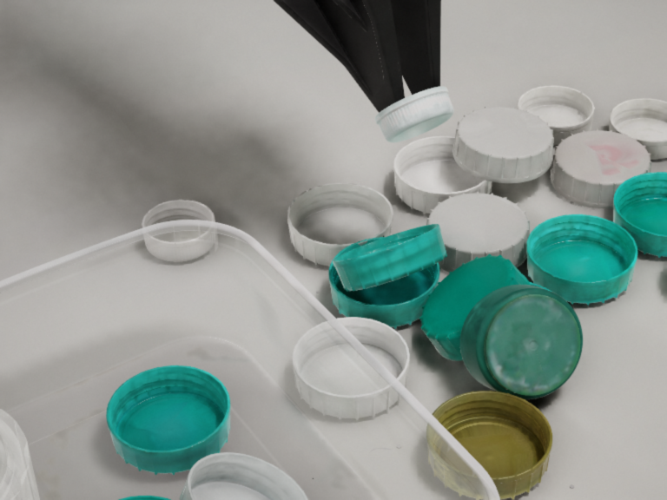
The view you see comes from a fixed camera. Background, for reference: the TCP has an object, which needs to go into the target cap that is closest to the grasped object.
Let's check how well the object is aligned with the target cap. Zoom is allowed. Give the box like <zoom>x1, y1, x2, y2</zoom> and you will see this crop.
<zoom>290, 0, 660, 370</zoom>
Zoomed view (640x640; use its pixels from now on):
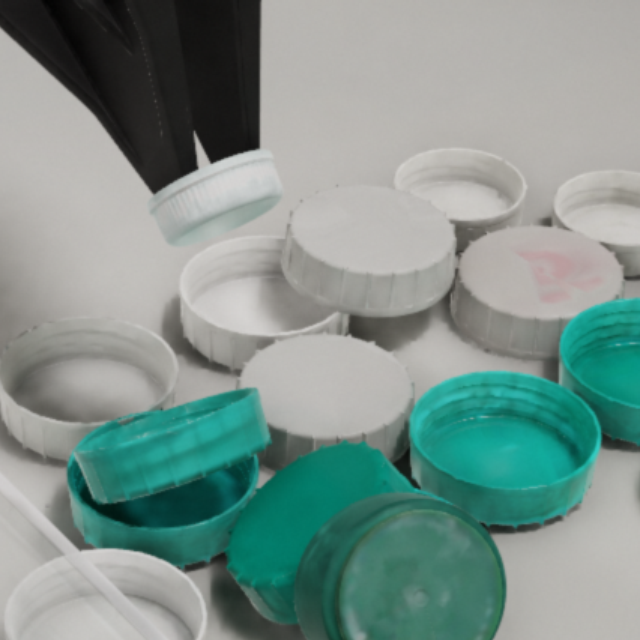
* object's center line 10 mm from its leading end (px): (208, 178)
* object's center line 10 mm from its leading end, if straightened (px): (211, 176)
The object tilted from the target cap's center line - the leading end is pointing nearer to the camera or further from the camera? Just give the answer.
nearer
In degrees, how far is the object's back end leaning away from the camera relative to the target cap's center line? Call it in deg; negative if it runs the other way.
+11
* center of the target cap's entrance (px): (165, 419)
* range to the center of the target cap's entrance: 54.6 cm
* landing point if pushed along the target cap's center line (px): (281, 382)
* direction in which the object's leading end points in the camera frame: [0.39, 0.92, -0.11]
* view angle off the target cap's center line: 85 degrees
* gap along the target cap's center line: 35 mm
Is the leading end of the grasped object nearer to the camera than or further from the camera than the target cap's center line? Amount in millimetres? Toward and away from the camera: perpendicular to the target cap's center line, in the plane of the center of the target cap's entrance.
Hard to tell from this view: somewhere between 8 mm nearer and 6 mm further. A closer look or another angle would help.
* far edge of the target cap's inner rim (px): (164, 410)
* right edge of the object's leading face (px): (286, 197)
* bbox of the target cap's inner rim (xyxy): [78, 388, 252, 451]
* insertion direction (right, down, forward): [0.33, 0.94, 0.09]
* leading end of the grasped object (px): (227, 223)
